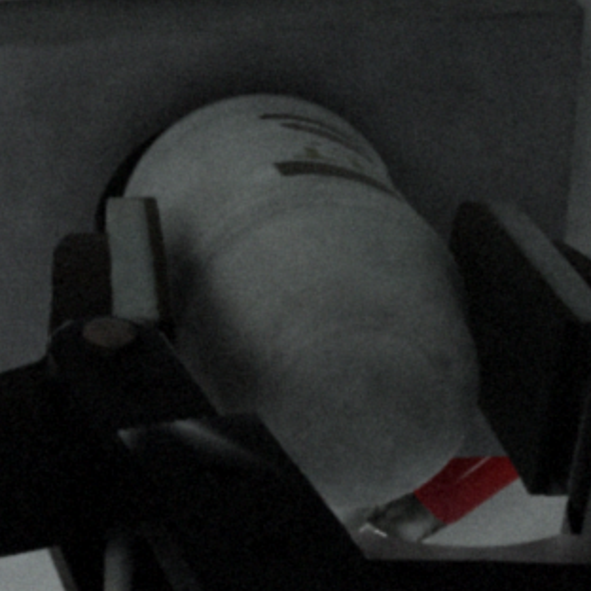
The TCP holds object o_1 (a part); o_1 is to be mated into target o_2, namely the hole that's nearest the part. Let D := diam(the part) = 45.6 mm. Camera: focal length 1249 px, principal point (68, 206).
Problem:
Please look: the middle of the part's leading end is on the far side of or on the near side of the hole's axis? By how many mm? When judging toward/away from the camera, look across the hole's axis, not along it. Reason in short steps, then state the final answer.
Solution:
Leading end at (256, 231), hole at (235, 244)
Gap along the axis ≈ 4.4 mm
Pushed straight in, it lands at (254, 219)
Its miss has a component of 21.9 px to the near side
Scale that way ≈ 5.4 px/mm
Offset = 21.9 / 5.4 = 4.1 mm
So: Near side, 4.1 mm
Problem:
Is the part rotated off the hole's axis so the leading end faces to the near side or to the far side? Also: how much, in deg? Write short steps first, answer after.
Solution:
If it were straight, the part would be seen about 25° from end-on
It's seen about 18° from end-on
Its tail end leans 25 - 18 = 7° to the near side, so its leading end points to the far side
So: Far side, 7 deg
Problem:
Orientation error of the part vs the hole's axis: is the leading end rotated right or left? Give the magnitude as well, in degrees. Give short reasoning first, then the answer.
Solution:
Leading end at (256, 231)
50 mm back along its center line: (320, 339)
If it were straight, that would be at (286, 396)
The difference has a component of 42.0 px right
At about 8.05 px/mm, that's 42.0 / 8.05 = 5.2 mm
Its tail end leans asin(5.2 / 50) = 6° that way, so its leading end points left
So: Left, 6 deg
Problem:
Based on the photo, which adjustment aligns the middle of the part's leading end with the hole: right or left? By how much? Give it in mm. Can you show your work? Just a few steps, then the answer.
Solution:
Leading end at (256, 231), hole at (235, 244)
Gap along the axis ≈ 4.4 mm
Pushed straight in, it lands at (254, 219)
Its miss has a component of 22.7 px right
Scale that way ≈ 6.02 px/mm
Offset = 22.7 / 6.02 = 3.8 mm
So: Left, 3.8 mm
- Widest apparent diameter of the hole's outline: 289 px
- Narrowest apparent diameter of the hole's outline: 258 px
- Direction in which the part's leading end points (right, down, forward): [-0.01, -0.25, 0.97]
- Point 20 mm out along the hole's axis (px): (243, 300)
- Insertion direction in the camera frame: [0.06, -0.40, 0.91]
